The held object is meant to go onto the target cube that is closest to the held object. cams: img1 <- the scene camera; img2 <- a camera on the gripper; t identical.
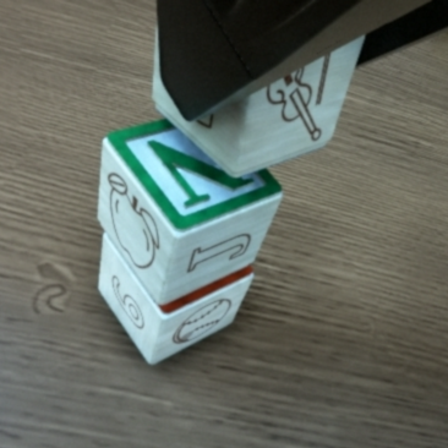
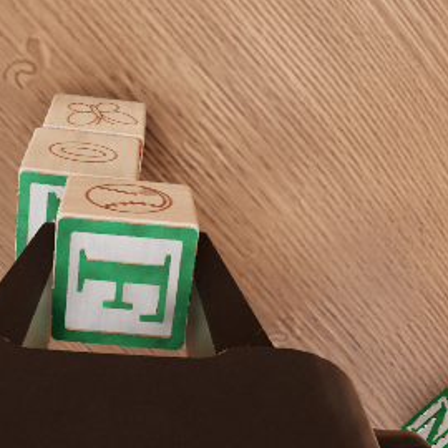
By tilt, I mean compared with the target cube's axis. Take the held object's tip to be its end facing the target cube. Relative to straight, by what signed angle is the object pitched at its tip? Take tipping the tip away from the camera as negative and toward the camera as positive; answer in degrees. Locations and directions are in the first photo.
+6.8°
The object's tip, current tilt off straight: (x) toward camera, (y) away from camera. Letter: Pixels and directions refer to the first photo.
x
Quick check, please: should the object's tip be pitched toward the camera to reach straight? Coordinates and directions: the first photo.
No
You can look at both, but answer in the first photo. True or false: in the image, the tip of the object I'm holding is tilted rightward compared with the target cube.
True
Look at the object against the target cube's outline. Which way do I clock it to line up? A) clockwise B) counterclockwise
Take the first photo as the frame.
A
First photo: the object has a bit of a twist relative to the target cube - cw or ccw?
ccw
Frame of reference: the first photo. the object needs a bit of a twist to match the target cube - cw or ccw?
cw
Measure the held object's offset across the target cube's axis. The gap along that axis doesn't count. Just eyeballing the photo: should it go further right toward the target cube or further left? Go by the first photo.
It should go further left.
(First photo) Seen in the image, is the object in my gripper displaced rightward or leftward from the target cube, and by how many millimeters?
Rightward, 7.2 mm
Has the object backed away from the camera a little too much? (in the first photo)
Yes
